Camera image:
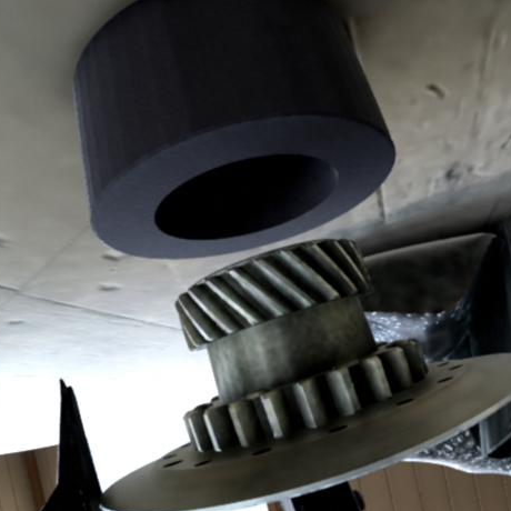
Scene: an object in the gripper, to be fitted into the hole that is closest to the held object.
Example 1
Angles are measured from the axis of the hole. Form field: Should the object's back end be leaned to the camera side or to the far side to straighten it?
The back end should be leaned 5° to the camera side.
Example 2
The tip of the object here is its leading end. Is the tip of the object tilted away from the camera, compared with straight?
No
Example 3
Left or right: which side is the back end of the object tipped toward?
Right
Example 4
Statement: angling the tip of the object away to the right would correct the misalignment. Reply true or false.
true
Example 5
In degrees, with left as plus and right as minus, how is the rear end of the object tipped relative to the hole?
-4°
